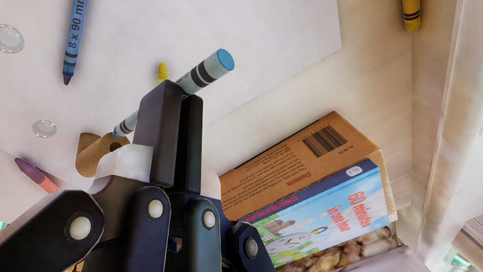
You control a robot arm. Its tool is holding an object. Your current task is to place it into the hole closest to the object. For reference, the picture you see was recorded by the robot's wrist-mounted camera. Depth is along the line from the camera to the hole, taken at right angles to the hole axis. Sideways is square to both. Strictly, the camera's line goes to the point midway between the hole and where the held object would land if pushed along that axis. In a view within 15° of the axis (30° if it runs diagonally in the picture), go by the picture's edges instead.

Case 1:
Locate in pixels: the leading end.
(113, 135)
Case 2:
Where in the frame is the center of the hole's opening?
(116, 148)
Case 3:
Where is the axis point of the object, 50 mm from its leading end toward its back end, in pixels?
(156, 106)
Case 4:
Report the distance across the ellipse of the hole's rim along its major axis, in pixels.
14 px
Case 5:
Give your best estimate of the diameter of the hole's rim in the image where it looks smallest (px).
13 px
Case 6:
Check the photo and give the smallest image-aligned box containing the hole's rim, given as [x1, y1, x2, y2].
[109, 141, 122, 155]
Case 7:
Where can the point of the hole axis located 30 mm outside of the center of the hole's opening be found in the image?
(139, 136)
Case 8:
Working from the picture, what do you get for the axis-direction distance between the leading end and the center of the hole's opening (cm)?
0.3 cm
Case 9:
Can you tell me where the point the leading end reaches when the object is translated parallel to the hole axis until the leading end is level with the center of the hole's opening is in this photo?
(112, 136)
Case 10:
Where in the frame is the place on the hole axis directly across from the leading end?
(118, 147)
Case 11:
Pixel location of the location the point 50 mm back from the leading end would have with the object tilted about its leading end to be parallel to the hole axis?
(157, 106)
